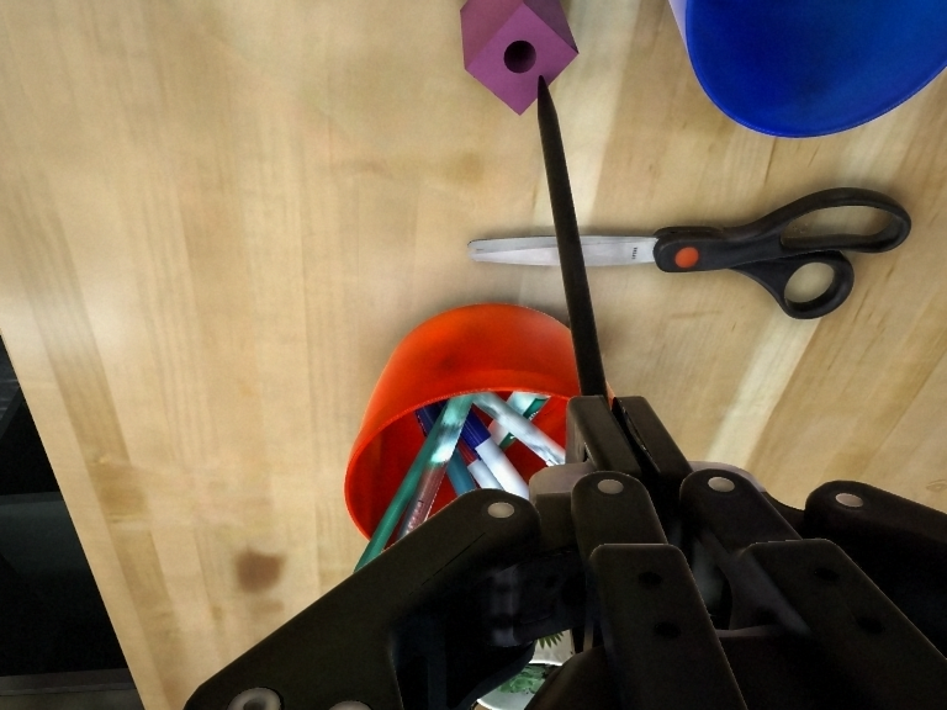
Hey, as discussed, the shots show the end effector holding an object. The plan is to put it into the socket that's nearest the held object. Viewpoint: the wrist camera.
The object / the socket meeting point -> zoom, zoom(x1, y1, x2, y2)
zoom(470, 10, 600, 140)
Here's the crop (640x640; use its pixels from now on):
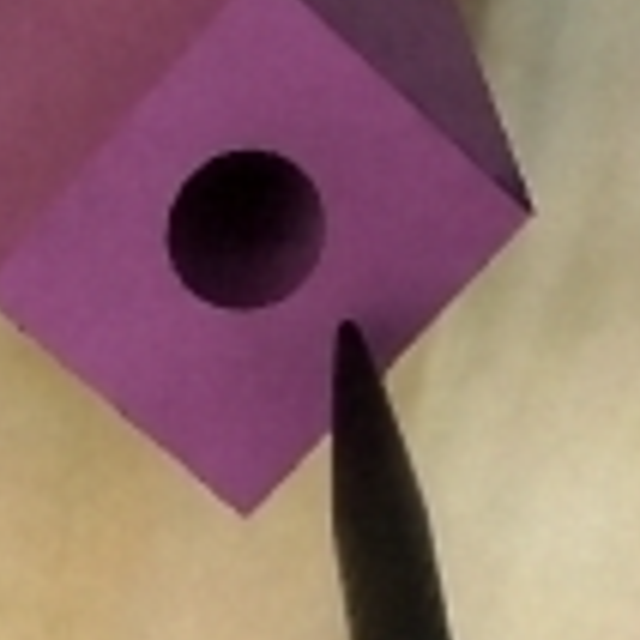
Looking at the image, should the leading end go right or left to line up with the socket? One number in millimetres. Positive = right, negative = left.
-4.9
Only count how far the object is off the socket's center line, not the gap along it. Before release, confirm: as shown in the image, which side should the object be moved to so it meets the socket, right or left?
Left
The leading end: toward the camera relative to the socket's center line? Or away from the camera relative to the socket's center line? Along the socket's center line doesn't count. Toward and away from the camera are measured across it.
away
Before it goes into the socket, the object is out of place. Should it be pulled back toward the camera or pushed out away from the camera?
Pulled back
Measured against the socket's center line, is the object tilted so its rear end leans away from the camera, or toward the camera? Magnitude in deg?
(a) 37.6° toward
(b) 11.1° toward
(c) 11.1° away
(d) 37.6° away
c
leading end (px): (347, 330)
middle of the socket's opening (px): (246, 231)
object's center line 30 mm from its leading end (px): (395, 616)
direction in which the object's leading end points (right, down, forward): [-0.05, -0.80, 0.60]
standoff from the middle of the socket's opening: 0.5 mm
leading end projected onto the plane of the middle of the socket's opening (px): (347, 327)
